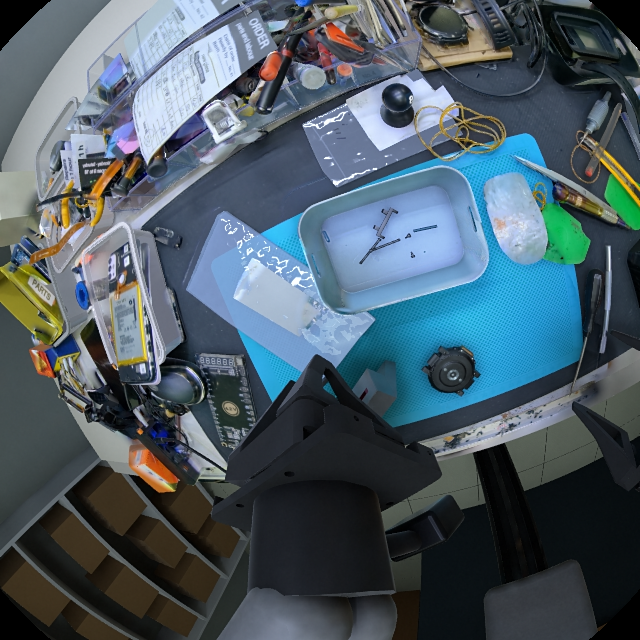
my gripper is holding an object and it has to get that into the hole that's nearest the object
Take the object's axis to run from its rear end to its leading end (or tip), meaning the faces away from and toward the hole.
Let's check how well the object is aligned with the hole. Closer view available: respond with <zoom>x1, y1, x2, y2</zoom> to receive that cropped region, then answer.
<zoom>300, 330, 430, 460</zoom>
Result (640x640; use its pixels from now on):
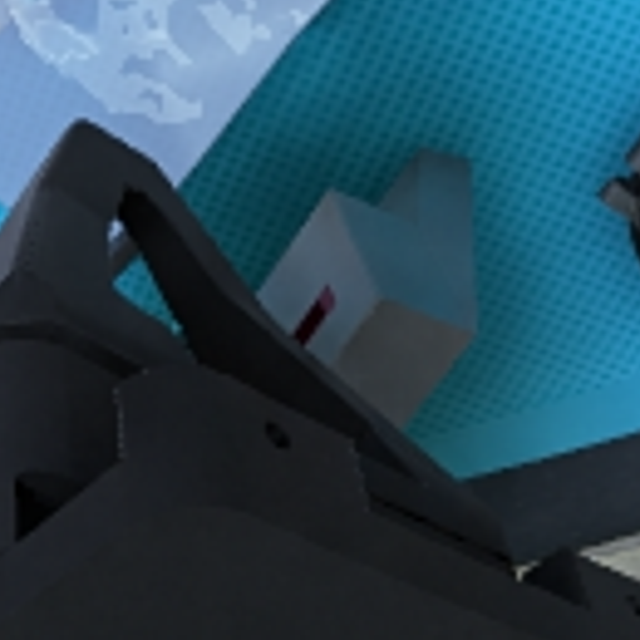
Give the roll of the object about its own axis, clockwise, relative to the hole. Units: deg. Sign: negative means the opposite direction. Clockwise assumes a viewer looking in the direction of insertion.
+1
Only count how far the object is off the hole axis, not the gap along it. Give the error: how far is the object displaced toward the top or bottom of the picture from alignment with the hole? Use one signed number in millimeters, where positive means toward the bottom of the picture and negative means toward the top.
-4 mm
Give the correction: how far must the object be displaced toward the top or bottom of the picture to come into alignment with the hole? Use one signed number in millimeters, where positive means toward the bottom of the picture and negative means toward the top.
+4 mm
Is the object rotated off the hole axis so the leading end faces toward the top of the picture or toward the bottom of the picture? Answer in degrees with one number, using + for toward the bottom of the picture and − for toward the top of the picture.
+10
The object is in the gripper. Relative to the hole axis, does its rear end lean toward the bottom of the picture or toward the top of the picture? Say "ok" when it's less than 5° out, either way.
Up
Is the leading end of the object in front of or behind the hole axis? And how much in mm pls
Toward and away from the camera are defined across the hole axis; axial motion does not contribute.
16 mm in front
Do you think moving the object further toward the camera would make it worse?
Yes
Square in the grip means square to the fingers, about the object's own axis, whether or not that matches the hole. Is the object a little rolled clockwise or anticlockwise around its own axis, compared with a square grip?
Anticlockwise
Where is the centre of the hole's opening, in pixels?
(277, 368)
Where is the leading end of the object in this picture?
(142, 292)
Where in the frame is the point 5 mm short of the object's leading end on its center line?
(115, 274)
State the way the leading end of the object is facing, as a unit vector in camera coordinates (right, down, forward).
[0.79, 0.57, 0.20]
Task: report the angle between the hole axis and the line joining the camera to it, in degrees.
62
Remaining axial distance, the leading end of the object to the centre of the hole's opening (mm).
33 mm
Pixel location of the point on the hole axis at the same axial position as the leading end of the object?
(98, 301)
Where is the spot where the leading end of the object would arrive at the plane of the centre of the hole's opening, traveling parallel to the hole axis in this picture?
(330, 363)
